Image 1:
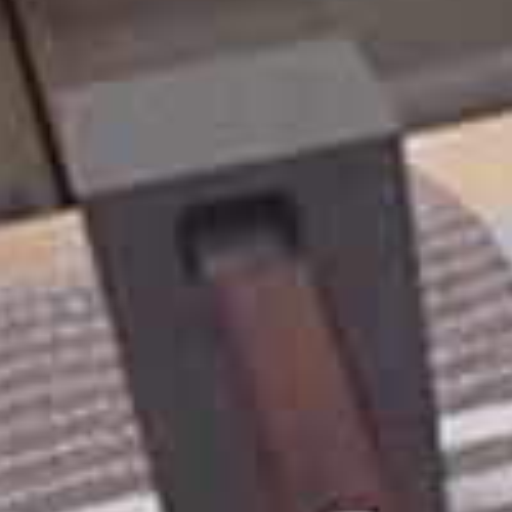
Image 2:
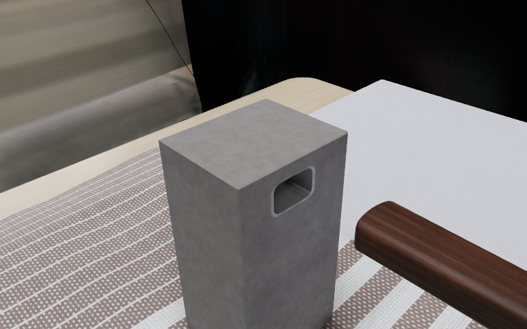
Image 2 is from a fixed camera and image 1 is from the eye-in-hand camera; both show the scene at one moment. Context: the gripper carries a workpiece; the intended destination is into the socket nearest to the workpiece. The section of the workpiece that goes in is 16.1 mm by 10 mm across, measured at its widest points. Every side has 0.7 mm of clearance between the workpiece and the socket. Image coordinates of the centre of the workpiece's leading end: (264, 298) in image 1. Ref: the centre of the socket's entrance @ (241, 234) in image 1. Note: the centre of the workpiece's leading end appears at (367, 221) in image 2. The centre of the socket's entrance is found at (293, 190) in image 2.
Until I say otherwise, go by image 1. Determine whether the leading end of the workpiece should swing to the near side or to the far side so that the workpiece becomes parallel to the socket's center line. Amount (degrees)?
Far side, 1°

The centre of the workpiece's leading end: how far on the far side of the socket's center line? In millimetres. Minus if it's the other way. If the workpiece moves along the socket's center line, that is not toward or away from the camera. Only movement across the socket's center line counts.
-4

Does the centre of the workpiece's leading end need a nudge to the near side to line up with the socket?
No

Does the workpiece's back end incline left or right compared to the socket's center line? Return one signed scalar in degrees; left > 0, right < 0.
1

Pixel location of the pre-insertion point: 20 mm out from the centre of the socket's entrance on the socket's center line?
(263, 296)

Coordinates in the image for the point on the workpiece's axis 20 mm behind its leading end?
(289, 374)

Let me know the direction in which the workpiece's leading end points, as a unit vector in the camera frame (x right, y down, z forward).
[-0.25, -0.62, 0.74]

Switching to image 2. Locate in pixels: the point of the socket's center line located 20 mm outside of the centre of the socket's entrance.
(343, 218)

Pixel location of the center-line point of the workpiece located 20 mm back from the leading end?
(434, 258)

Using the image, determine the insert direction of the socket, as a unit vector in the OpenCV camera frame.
[-0.68, -0.37, 0.63]

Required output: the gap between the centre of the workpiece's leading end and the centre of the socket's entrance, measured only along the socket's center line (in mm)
28 mm

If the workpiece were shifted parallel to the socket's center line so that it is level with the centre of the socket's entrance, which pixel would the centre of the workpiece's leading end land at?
(292, 180)

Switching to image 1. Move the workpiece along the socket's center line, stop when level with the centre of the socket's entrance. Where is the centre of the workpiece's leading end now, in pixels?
(232, 209)

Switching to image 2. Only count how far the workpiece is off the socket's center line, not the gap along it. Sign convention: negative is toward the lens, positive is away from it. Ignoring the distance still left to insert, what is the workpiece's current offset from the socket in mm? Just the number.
-3

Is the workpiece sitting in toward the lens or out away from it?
in
